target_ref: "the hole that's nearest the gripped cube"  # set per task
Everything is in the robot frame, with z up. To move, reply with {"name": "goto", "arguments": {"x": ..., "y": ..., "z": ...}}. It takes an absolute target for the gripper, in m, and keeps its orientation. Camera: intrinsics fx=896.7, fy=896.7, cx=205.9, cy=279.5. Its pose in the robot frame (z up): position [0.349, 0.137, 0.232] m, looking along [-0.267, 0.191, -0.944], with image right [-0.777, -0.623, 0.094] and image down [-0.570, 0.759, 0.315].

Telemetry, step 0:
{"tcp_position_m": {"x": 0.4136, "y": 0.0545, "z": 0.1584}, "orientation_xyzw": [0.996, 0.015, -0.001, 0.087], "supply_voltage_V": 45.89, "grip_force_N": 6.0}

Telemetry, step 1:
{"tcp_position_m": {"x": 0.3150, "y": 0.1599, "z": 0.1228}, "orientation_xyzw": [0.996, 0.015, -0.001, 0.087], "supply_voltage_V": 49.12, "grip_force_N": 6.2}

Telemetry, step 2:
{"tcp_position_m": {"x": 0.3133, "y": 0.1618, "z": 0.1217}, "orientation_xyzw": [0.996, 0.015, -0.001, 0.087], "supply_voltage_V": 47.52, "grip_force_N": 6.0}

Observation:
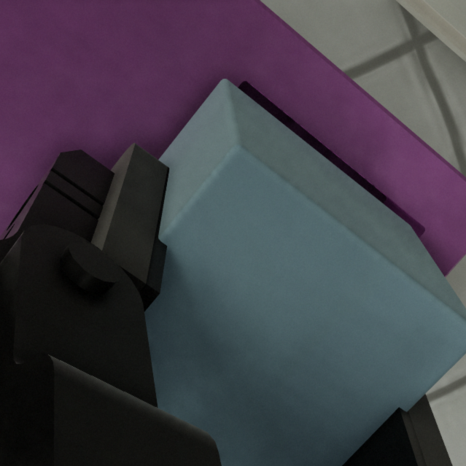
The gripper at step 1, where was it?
{"x": 0.3150, "y": 0.1599, "z": 0.1228}
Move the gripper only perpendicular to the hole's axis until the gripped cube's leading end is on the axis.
{"name": "goto", "arguments": {"x": 0.3090, "y": 0.1615, "z": 0.1217}}
